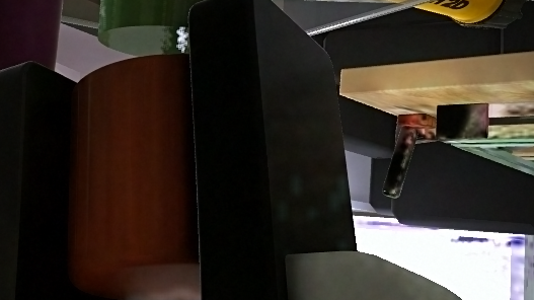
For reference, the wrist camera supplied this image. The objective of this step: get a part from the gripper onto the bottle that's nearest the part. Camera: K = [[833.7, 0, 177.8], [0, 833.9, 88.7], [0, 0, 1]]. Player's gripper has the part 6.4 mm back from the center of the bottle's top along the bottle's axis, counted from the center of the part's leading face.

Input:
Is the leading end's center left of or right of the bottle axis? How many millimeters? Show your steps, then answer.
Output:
Leading end at (173, 97), bottle at (182, 47)
Gap along the axis ≈ 6.4 mm
Pushed straight on, it lands at (178, 44)
Its miss has a component of 5.0 px left
Scale that way ≈ 8.37 px/mm
Offset = 5.0 / 8.37 = 0.6 mm
Final answer: 0.6 mm left
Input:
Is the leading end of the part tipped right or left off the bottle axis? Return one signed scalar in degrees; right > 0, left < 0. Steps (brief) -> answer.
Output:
Leading end at (173, 97)
20 mm back along its center line: (178, 267)
If it were straight, that would be at (159, 271)
The difference has a component of 18.0 px right
At about 9.05 px/mm, that's 18.0 / 9.05 = 2.0 mm
Its rear end leans asin(2.0 / 20) = 6° that way, so its leading end points left
Final answer: -6
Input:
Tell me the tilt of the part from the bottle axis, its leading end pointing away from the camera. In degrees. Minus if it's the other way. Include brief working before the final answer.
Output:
If it were straight, the part would be seen about 81° from end-on
It's seen about 66° from end-on
Its rear end leans 81 - 66 = 15° toward the camera, so its leading end points away from the camera
Final answer: 15
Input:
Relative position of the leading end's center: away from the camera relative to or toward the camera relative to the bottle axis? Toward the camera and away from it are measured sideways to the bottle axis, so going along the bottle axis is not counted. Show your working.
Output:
Leading end at (173, 97), bottle at (182, 47)
Gap along the axis ≈ 6.4 mm
Pushed straight on, it lands at (178, 44)
Its miss has a component of 2.7 px toward the camera
Scale that way ≈ 1.79 px/mm
Offset = 2.7 / 1.79 = 1.5 mm
Final answer: Toward
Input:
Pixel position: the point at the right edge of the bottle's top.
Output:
(268, 54)
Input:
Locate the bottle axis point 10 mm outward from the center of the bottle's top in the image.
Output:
(176, 129)
